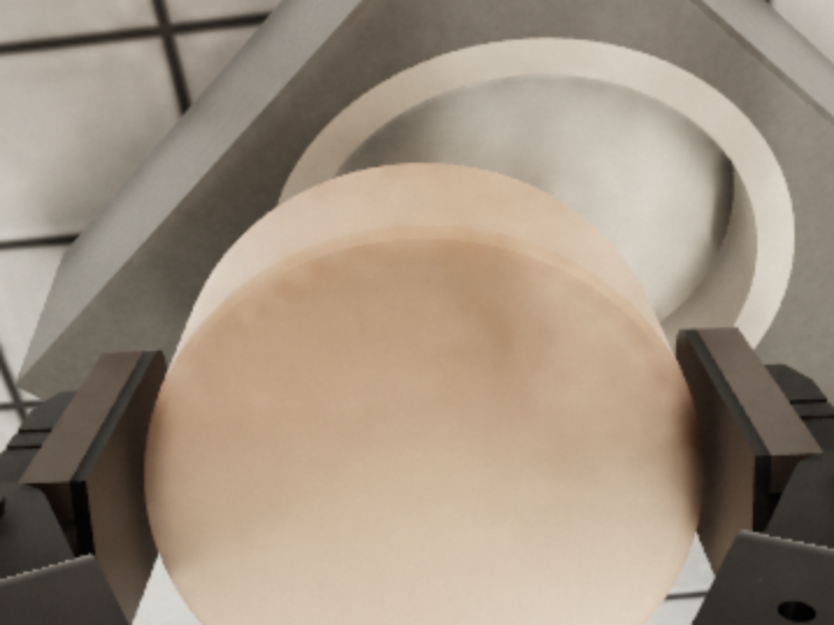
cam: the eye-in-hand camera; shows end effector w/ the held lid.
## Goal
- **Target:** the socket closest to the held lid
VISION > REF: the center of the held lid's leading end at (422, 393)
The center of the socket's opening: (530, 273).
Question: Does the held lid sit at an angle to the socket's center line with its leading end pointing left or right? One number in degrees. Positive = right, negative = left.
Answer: -1
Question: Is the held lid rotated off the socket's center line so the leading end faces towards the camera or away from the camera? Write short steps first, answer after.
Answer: If it were straight, the held lid would be seen about 43° from end-on
It's seen about 27° from end-on
Its rear end leans 43 - 27 = 16° towards the camera, so its leading end points away from the camera
=> away
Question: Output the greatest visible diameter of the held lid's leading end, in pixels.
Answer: 484 px
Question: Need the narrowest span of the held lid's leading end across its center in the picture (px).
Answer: 434 px
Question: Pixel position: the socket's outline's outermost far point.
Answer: (538, 434)
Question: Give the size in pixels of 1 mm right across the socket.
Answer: 6.8
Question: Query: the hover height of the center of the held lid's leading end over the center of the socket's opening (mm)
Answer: 24.6 mm
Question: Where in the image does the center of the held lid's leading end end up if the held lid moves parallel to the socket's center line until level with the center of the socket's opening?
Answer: (419, 277)
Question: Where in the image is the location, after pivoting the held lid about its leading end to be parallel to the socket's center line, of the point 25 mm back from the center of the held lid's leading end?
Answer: (426, 543)
